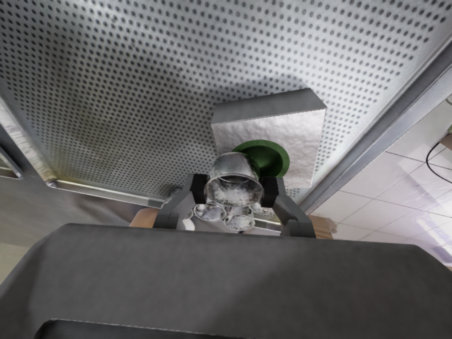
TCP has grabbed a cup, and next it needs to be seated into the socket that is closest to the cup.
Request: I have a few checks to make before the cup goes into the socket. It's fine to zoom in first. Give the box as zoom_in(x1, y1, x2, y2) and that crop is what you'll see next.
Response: zoom_in(120, 80, 300, 260)
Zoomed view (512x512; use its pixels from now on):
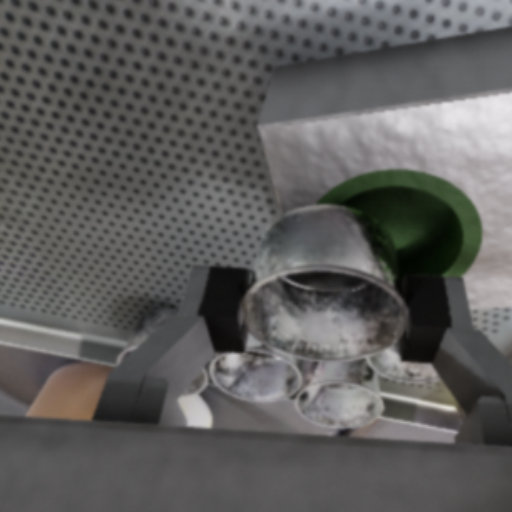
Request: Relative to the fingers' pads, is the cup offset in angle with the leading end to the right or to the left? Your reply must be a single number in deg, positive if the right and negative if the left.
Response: 0
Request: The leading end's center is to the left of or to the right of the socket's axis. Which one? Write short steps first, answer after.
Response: Leading end at [327, 251], socket at [389, 244]
Gap along the axis ≈ 4.6 mm
Pushed straight in, it lands at [327, 241]
Its miss has a component of 61.9 px to the left
Scale that way ≈ 3.42 px/mm
Offset = 61.9 / 3.42 = 18.1 mm
Answer: Left
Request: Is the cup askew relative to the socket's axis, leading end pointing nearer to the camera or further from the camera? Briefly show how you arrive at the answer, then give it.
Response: If it were straight, the cup would be seen about 42° from end-on
It's seen about 48° from end-on
Its back end leans 48 - 42 = 6° further from the camera, so its leading end points nearer to the camera
Answer: Nearer
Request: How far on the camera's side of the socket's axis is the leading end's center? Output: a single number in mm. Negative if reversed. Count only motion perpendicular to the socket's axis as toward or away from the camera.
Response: 1.8
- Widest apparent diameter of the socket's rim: 144 px
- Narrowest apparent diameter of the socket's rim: 106 px
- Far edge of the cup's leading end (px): [330, 292]
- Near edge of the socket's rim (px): [392, 186]
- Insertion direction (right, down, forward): [0.08, -0.68, 0.73]
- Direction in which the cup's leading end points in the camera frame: [0.07, -0.75, 0.66]
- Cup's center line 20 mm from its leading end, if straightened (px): [323, 303]
